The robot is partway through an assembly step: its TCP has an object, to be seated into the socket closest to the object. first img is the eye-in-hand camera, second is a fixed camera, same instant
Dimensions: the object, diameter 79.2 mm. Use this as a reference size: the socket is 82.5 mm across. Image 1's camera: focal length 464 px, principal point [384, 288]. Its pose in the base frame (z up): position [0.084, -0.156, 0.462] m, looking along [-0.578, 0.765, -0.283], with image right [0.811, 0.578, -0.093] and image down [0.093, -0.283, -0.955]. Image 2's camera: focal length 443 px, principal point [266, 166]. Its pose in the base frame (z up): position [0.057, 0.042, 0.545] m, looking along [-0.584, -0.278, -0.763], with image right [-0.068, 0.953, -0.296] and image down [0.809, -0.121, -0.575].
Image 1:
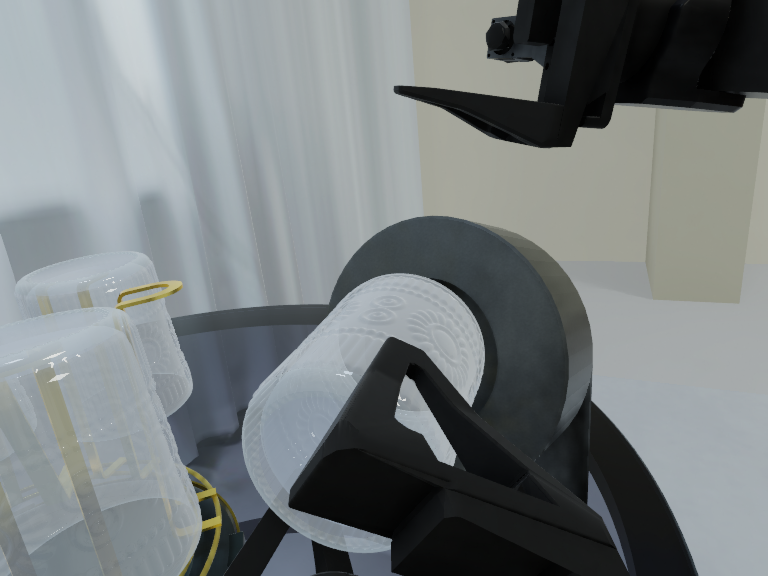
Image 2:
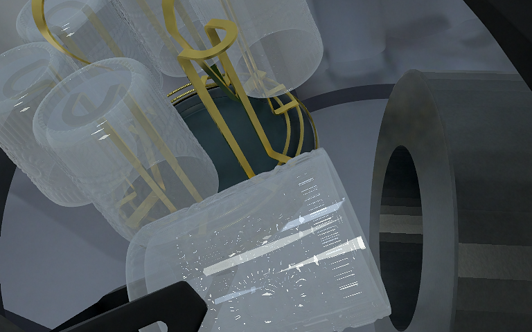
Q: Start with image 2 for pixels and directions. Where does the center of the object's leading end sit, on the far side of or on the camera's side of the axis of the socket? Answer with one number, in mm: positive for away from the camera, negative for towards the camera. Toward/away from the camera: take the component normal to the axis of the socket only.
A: -6
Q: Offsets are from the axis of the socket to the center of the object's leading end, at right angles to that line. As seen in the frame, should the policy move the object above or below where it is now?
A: Below
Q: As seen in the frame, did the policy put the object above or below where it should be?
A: Above
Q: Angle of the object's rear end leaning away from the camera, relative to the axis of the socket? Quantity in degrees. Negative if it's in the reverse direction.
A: 5
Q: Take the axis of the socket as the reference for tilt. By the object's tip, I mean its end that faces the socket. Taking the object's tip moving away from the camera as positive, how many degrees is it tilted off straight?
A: -5°
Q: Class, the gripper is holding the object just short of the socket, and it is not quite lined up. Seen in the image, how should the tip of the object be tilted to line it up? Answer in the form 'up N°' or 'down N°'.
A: down 23°
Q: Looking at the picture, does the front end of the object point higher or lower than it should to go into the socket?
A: higher
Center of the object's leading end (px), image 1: [406, 347]
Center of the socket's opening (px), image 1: [424, 353]
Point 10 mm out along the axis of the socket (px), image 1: [415, 356]
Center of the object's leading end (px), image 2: [355, 227]
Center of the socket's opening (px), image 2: [396, 235]
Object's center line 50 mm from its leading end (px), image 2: [252, 266]
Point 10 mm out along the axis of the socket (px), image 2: [374, 234]
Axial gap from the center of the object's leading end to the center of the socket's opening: 20 mm
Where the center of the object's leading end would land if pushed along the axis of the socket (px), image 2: [399, 229]
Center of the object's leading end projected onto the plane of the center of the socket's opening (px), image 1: [425, 342]
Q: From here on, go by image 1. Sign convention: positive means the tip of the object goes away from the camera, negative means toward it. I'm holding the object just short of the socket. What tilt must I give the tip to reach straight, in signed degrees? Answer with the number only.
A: -12
